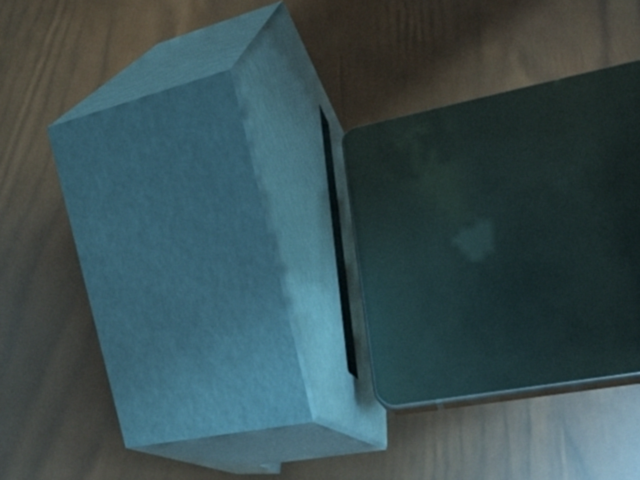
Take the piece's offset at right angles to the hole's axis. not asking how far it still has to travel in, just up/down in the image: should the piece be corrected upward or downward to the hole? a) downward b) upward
b

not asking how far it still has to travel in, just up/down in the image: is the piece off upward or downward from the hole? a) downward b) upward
a

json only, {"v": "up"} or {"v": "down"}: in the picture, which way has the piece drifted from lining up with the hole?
{"v": "down"}

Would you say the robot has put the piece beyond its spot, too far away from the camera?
No

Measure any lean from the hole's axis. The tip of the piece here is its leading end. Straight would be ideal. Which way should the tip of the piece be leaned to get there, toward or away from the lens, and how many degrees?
Away from the lens, 3°

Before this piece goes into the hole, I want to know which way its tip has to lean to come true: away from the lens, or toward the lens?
Away from the lens

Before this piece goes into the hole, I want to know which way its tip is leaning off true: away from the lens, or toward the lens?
Toward the lens
